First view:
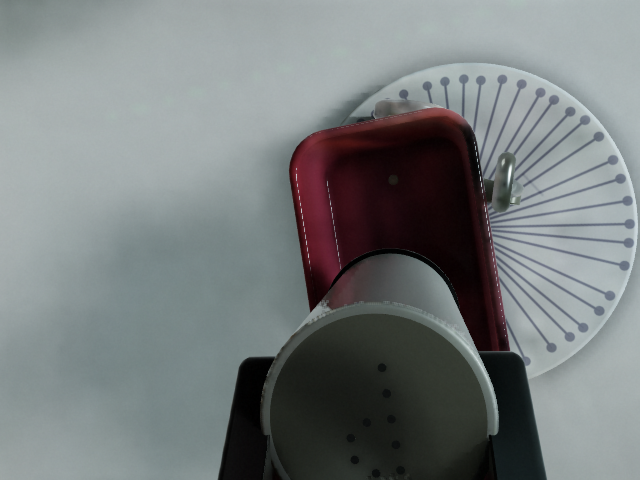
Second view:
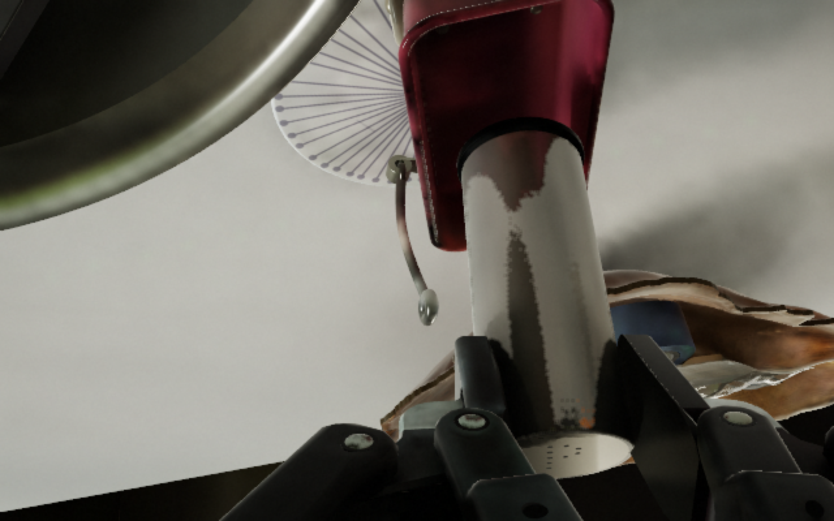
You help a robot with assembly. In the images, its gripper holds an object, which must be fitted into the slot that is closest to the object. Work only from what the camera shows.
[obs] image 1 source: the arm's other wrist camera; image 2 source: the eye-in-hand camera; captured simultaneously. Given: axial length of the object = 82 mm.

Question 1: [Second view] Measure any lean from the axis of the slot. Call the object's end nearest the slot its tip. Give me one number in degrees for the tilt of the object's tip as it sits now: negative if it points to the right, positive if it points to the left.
-7°
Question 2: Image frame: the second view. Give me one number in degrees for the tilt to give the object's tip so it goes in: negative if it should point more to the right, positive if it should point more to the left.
+7°
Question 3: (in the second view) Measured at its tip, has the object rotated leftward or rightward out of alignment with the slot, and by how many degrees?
Rightward, 7°
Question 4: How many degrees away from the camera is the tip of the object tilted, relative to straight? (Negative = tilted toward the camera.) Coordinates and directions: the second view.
5°
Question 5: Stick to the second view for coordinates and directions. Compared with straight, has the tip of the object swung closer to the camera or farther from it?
farther
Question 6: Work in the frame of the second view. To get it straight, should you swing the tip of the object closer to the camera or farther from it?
closer
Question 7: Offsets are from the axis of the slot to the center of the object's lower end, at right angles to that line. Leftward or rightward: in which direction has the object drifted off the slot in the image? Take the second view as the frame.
Rightward
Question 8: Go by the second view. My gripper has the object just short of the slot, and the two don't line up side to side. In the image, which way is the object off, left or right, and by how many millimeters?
Right, 2.2 mm
